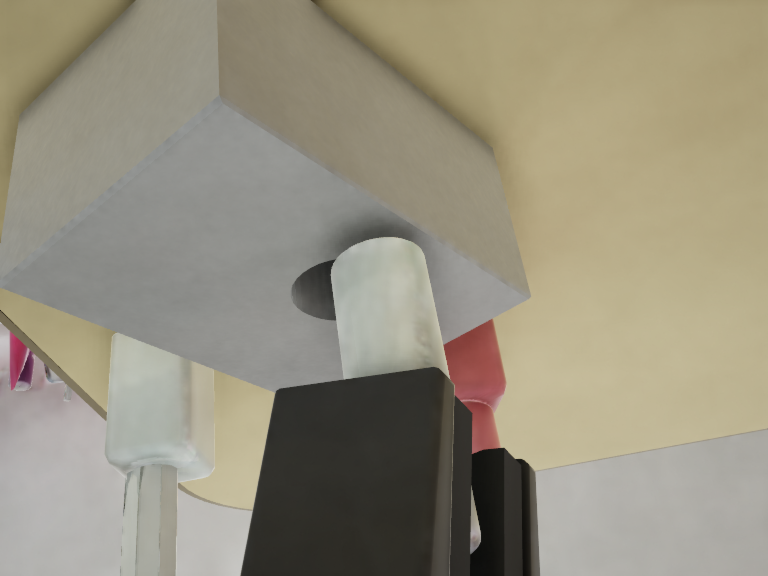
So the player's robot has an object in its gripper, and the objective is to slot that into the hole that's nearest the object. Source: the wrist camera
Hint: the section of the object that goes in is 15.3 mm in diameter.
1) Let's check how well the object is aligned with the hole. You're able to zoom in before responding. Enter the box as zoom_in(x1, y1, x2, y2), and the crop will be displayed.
zoom_in(210, 120, 560, 470)
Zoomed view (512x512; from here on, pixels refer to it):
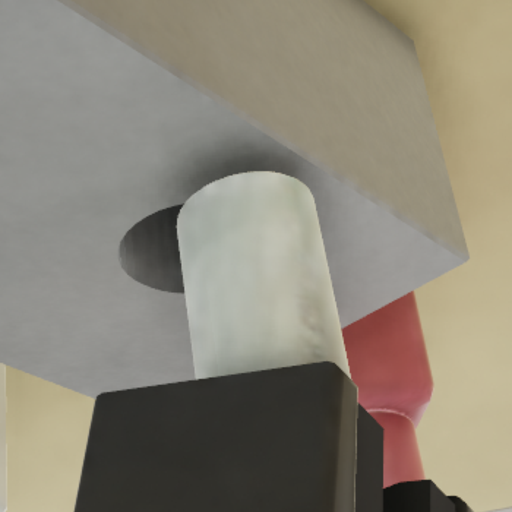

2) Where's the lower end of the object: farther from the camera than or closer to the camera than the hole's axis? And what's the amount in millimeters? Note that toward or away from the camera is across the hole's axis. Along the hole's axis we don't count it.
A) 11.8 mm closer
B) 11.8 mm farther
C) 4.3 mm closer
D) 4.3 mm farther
A

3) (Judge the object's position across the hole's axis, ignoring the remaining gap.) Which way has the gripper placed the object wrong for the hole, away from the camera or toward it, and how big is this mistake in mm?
Toward the camera, 11.8 mm.

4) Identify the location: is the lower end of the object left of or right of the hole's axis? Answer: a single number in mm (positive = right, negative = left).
5.7

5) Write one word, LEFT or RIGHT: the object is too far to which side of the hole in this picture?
RIGHT

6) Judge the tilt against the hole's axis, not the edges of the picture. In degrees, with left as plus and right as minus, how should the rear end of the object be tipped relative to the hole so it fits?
+2°

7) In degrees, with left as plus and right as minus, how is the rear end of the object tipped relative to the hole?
-2°
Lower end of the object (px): [243, 204]
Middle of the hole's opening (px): [198, 249]
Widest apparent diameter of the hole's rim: 159 px
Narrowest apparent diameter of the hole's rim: 90 px
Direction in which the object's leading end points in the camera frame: [-0.15, -0.81, 0.56]
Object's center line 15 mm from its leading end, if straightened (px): [261, 324]
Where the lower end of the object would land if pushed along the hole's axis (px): [240, 182]
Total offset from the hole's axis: 13.1 mm
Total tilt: 2°
